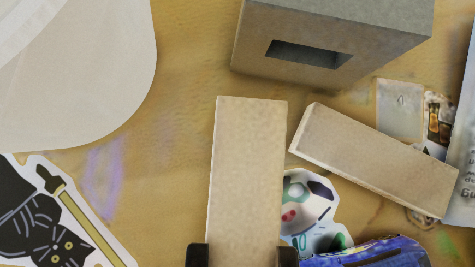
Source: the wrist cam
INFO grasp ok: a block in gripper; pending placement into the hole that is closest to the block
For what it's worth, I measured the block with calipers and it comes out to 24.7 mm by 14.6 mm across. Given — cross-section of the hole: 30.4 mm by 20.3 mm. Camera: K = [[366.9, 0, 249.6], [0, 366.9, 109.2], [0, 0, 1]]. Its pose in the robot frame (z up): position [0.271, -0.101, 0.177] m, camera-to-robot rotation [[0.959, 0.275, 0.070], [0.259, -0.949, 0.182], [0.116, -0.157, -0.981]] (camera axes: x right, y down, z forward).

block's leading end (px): [250, 100]
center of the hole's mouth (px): [306, 55]
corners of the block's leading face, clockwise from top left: [217, 94], [288, 100], [280, 105], [216, 99]
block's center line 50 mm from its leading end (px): [240, 241]
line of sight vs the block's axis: 83°
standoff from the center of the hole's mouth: 21.8 mm
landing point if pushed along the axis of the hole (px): [260, 43]
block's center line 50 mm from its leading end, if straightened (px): [227, 243]
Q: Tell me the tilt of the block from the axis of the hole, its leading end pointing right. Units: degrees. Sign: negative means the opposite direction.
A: -5
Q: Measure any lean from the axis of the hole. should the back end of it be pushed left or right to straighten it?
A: left
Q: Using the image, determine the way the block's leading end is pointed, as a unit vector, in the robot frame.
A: [-0.20, 0.98, 0.07]
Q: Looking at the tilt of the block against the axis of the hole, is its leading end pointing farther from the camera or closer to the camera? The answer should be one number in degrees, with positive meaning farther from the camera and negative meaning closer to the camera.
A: -5
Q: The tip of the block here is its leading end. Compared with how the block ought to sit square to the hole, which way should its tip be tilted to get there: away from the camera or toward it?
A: Away from the camera
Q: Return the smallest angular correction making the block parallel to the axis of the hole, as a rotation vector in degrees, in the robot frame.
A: [-4, 0, -6]
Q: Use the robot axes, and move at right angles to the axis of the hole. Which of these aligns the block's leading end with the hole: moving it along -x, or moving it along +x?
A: +x
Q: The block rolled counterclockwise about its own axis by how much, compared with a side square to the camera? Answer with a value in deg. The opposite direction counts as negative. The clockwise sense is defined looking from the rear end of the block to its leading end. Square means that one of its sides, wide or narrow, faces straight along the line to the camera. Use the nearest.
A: -6
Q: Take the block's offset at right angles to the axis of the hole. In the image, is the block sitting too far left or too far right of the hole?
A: Left
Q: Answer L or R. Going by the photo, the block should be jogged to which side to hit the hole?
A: R
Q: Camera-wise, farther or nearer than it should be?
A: Nearer
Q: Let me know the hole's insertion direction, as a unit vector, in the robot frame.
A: [-0.10, 0.99, 0.00]
